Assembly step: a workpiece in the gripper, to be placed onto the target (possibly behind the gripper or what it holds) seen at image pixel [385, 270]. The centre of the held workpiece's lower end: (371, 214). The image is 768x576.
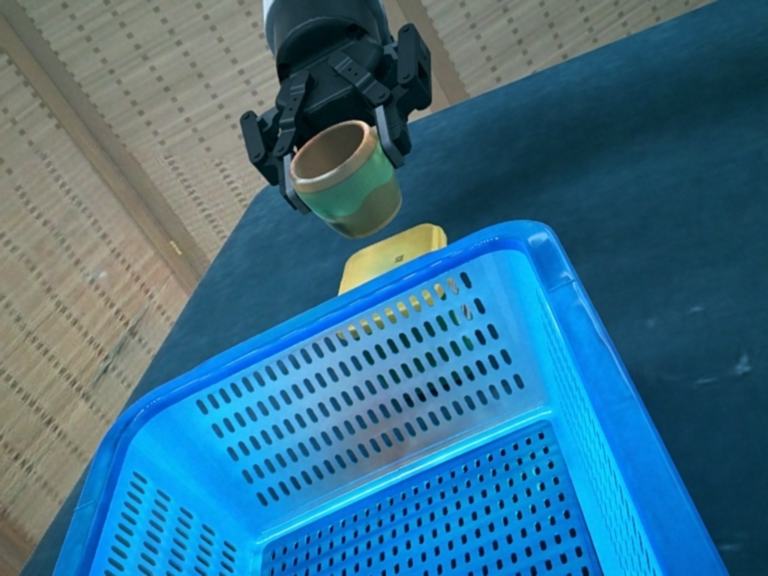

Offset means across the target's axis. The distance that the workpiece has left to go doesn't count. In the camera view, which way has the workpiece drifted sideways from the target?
To the right

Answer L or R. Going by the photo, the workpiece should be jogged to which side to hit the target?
L

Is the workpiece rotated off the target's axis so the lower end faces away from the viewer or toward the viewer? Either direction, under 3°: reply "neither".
away

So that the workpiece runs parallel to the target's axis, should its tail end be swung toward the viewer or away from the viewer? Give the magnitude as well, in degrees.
away, 8°

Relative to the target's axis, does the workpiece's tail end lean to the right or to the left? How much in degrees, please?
left, 3°

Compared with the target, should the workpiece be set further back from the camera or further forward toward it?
Further forward

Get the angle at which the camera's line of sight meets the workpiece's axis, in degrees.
59°

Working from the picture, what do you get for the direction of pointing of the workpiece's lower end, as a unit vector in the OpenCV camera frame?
[0.48, 0.67, 0.57]

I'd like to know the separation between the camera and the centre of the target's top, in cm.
56.7 cm

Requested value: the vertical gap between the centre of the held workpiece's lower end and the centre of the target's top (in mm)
29.8 mm

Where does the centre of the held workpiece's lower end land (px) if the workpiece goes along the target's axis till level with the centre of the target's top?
(393, 251)
